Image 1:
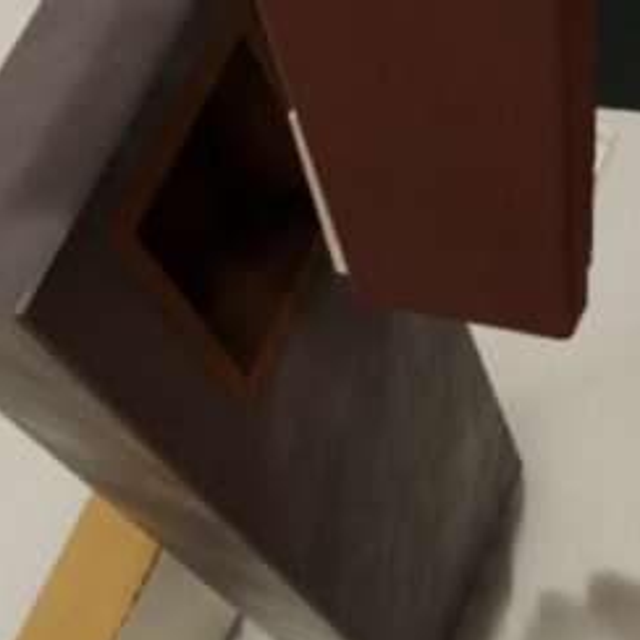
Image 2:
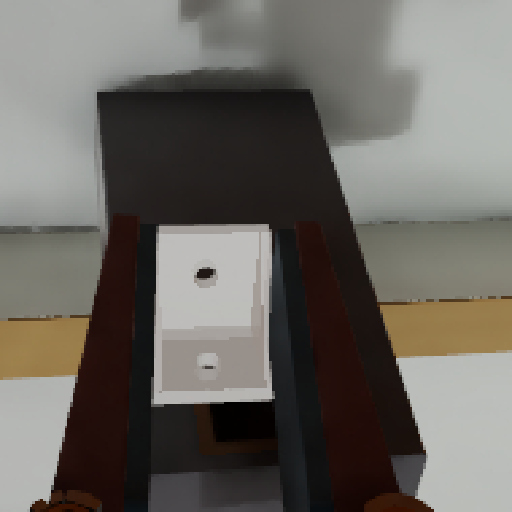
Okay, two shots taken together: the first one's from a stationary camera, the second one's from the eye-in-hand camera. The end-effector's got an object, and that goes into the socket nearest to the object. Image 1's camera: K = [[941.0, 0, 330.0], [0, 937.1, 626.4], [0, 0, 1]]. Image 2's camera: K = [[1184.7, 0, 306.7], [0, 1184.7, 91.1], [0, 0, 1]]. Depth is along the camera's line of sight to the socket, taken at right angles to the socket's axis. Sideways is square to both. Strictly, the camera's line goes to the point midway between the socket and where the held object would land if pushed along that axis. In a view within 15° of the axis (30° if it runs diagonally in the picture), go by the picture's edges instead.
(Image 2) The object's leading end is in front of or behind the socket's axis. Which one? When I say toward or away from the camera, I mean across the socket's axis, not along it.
in front
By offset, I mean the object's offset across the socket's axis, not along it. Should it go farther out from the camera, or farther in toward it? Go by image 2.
Farther out from the camera, 3.4 mm.
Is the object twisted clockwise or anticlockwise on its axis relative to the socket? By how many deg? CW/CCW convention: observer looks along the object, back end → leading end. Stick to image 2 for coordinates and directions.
clockwise, 1 degree
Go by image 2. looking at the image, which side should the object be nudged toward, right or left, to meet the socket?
right
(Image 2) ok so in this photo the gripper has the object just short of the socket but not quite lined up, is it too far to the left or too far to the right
too far to the left
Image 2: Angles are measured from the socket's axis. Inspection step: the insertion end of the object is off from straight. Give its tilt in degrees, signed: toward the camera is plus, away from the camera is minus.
11°
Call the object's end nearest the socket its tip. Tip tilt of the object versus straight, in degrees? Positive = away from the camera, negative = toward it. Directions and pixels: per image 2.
-11°
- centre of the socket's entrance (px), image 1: [244, 218]
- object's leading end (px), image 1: [359, 116]
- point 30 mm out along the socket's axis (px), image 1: [534, 231]
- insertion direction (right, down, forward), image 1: [-0.84, -0.25, 0.48]
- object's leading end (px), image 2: [205, 364]
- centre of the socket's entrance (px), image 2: [271, 388]
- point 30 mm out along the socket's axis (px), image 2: [291, 267]
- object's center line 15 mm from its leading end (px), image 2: [212, 292]
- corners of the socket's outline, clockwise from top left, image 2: [200, 346], [321, 340], [345, 433], [215, 442]
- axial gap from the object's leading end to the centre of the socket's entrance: 7.7 mm
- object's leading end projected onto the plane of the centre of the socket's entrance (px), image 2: [202, 394]
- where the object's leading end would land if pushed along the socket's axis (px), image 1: [293, 117]
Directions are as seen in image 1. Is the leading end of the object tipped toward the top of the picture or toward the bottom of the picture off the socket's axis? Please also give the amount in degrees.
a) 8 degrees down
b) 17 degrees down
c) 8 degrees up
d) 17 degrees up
c
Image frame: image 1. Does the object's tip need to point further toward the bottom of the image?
Yes
